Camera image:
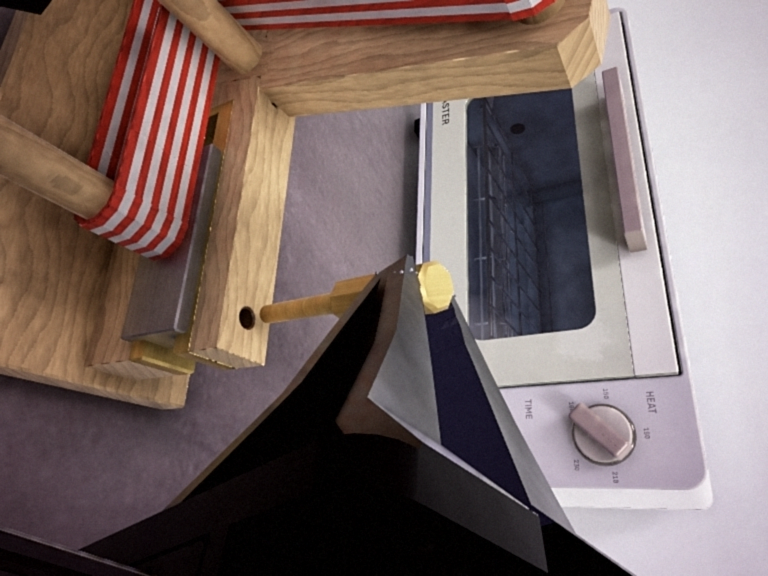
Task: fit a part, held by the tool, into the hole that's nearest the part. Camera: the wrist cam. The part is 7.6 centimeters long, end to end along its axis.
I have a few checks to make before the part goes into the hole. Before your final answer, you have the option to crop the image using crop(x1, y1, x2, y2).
crop(190, 230, 350, 390)
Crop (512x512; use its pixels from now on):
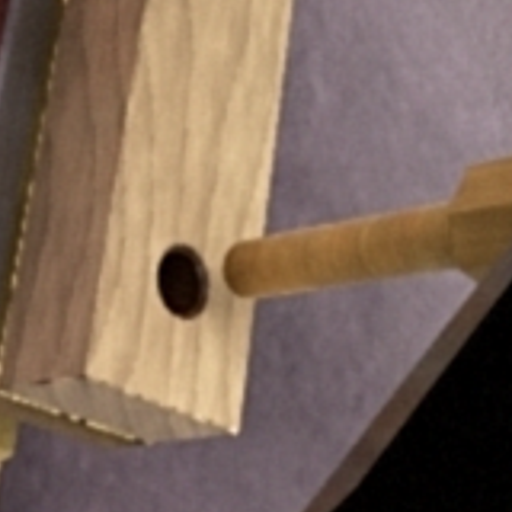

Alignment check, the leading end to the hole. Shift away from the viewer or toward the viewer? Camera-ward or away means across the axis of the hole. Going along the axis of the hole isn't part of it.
Toward

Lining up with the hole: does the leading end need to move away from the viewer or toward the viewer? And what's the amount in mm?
4 mm toward

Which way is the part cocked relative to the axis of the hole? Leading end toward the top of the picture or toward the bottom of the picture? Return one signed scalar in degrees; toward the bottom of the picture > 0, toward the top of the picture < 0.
0

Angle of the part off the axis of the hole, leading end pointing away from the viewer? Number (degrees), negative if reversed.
19

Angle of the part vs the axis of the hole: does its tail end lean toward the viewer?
Yes

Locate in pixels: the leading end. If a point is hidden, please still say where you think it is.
[241, 270]

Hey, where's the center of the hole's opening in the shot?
[184, 281]

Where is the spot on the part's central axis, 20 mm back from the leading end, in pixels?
[351, 252]

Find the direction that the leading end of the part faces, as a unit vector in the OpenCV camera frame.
[-0.67, 0.12, 0.73]

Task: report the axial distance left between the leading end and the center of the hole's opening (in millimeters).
4

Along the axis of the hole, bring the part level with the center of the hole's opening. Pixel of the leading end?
[210, 275]

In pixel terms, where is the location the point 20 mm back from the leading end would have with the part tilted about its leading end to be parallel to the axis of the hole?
[401, 243]

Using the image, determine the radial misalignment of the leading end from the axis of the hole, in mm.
4
